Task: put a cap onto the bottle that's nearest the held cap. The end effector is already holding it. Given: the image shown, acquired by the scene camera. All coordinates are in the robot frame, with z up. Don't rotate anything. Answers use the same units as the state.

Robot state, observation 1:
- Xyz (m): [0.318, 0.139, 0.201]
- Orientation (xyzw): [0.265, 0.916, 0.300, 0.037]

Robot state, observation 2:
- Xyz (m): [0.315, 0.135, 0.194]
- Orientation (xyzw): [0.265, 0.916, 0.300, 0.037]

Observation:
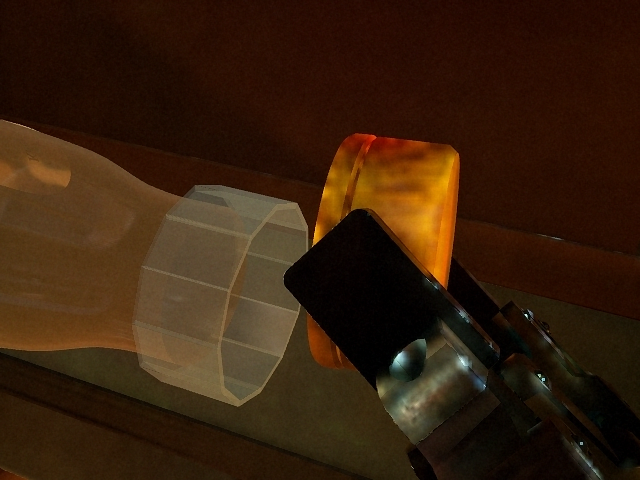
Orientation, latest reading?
[0.265, 0.916, 0.300, 0.037]
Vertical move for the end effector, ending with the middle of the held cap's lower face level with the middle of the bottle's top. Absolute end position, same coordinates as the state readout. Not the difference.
[0.315, 0.135, 0.182]
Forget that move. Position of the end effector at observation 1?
[0.318, 0.139, 0.201]
